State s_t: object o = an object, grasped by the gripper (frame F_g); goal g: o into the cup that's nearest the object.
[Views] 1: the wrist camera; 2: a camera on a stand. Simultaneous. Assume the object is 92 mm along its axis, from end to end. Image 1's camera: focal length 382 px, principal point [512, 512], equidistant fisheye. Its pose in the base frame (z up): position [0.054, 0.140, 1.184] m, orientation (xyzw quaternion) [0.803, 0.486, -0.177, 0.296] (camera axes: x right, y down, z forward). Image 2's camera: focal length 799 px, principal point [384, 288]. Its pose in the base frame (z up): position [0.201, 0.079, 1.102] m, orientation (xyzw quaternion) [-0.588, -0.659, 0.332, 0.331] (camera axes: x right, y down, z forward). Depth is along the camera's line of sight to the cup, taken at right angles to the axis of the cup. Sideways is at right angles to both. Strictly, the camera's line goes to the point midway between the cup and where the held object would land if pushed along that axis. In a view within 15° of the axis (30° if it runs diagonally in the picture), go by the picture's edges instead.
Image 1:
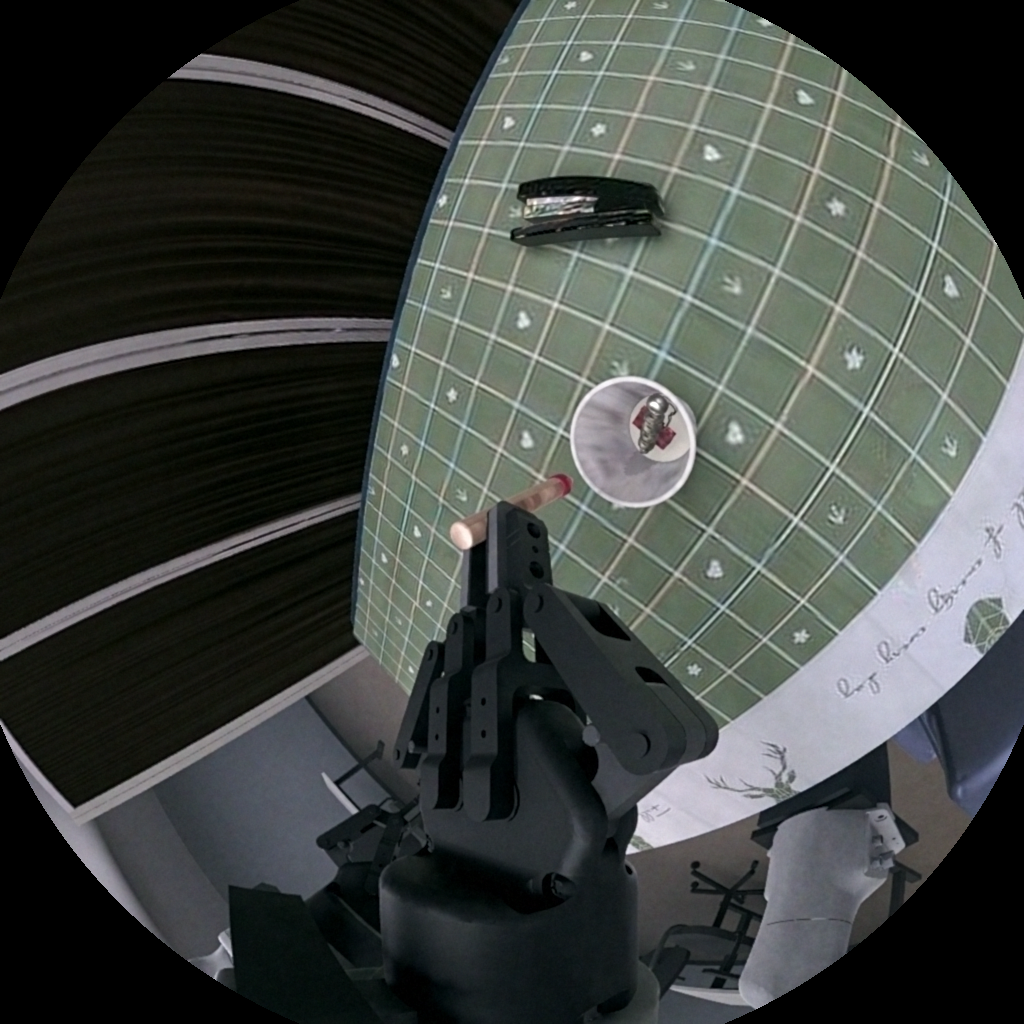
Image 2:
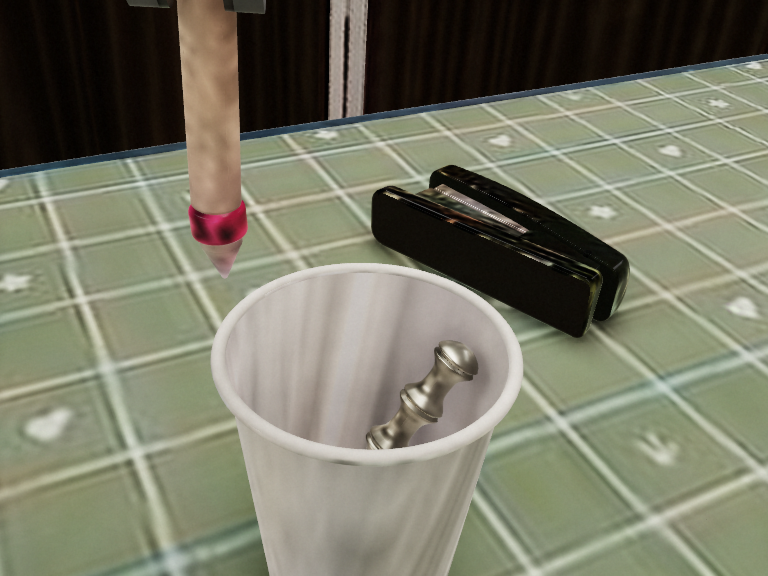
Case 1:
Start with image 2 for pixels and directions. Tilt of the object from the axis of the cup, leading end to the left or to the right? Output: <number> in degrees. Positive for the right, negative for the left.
-1
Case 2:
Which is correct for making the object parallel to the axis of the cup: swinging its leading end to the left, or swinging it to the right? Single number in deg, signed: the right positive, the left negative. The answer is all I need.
1
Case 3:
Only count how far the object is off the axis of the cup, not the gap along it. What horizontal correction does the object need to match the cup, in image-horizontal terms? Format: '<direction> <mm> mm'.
right 33 mm
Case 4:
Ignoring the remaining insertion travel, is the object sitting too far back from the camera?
Yes.
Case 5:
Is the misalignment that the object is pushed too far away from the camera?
Yes
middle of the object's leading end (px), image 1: [572, 479]
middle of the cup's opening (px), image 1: [629, 443]
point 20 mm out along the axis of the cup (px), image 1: [617, 449]
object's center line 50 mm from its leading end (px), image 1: [522, 504]
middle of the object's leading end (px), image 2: [224, 277]
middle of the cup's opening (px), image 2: [368, 343]
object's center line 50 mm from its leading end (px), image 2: [211, 57]
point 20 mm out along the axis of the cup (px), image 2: [371, 273]
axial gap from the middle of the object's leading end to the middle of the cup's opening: 17 mm
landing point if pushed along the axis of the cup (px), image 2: [229, 338]
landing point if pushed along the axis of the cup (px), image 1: [585, 472]
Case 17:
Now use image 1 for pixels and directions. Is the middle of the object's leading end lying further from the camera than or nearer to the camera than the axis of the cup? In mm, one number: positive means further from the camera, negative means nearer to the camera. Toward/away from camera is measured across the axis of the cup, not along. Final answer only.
33
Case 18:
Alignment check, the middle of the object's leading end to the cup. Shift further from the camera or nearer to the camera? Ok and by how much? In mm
nearer, 33 mm
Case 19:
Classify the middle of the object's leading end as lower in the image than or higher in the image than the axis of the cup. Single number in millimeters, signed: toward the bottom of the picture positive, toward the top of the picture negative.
3
